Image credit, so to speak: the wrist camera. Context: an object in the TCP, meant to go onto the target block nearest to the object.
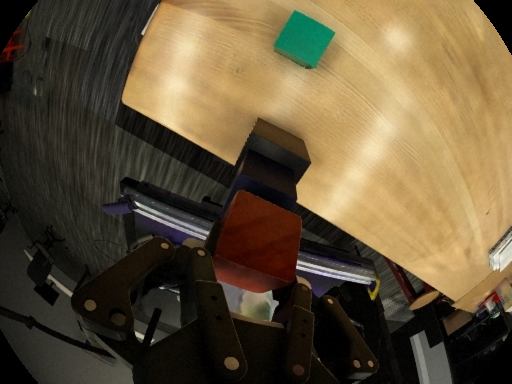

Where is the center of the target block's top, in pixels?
[255, 209]
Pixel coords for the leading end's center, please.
[257, 219]
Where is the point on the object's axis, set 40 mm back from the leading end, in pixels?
[245, 266]
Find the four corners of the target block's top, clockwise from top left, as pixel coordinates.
[240, 173], [297, 200], [268, 237], [218, 217]
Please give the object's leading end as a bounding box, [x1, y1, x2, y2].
[220, 187, 303, 242]
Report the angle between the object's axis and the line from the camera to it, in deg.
57°
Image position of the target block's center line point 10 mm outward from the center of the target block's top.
[254, 217]
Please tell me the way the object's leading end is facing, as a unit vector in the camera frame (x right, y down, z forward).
[0.22, -0.73, 0.65]
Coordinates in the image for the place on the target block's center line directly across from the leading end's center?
[254, 217]
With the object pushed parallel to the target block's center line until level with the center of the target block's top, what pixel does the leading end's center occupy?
[259, 210]
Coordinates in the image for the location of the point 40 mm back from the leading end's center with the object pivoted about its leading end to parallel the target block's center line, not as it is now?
[252, 260]
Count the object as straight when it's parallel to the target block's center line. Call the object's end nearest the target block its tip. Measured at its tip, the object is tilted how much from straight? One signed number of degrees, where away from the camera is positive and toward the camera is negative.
-15°
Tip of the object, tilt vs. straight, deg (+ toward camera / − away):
15°
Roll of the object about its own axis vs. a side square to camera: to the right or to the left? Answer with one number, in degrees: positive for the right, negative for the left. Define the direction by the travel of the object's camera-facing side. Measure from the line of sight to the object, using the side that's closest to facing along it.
16
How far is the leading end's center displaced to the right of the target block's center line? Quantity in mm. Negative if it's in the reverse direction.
3
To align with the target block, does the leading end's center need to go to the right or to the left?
left
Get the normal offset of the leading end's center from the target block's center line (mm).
3 mm
